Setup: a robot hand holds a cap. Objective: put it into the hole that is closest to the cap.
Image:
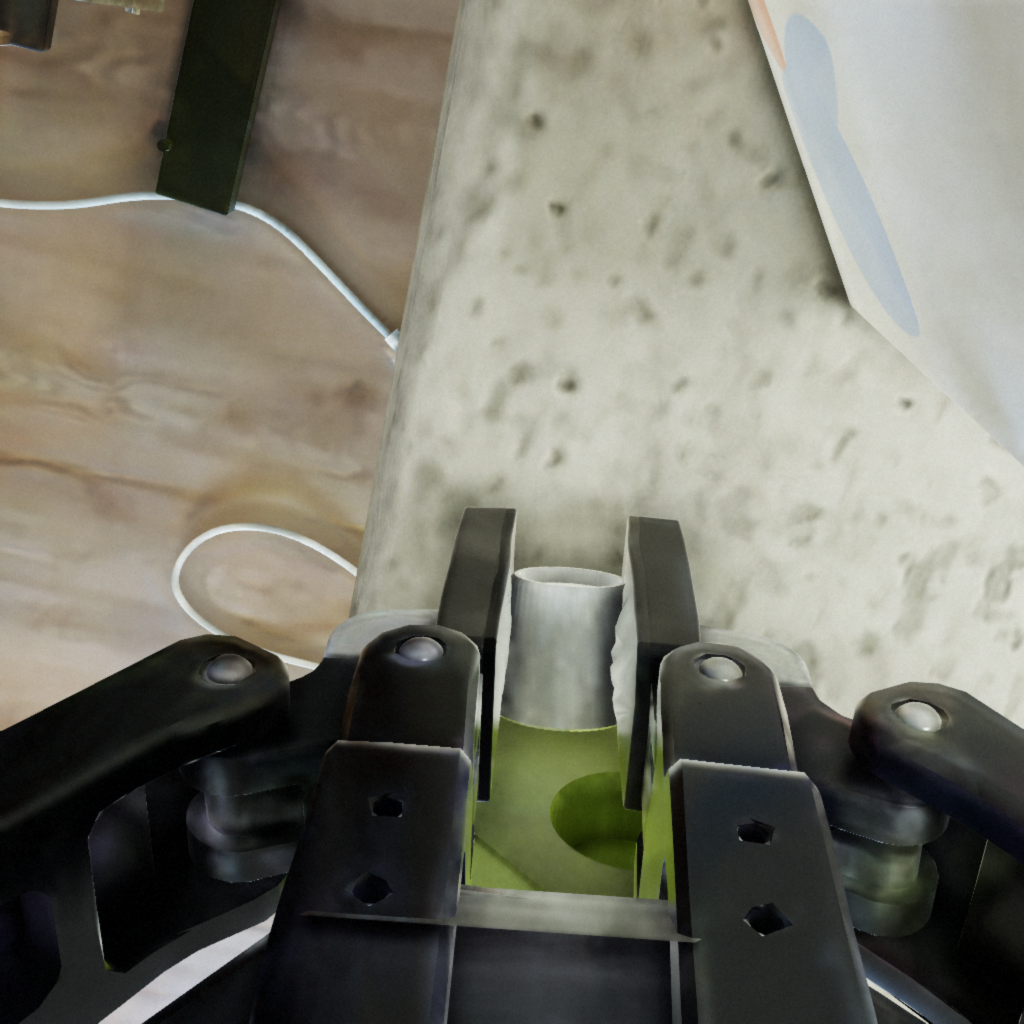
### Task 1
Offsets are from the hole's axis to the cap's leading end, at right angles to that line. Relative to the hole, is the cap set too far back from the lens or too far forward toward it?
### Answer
Too far back from the lens, 9.7 mm.
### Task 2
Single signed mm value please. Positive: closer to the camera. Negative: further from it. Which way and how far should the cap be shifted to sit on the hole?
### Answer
9.7
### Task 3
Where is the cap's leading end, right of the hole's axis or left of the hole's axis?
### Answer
left
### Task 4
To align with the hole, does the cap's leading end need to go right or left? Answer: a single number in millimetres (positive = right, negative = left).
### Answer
+10.6
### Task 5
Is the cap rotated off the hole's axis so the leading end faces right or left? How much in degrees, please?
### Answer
right, 2.8°
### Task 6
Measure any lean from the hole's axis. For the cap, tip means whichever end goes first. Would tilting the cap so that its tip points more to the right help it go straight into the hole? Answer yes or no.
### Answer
no
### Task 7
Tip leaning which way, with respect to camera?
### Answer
Toward the camera.
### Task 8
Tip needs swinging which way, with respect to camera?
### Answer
Away from the camera.
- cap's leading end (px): [559, 712]
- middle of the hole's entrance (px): [631, 818]
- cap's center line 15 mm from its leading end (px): [567, 599]
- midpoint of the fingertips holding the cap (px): [568, 575]
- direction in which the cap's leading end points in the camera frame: [-0.06, 0.99, 0.12]
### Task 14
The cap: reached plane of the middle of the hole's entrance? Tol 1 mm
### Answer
no
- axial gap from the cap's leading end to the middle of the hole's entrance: 7.9 mm
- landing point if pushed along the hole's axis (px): [554, 763]
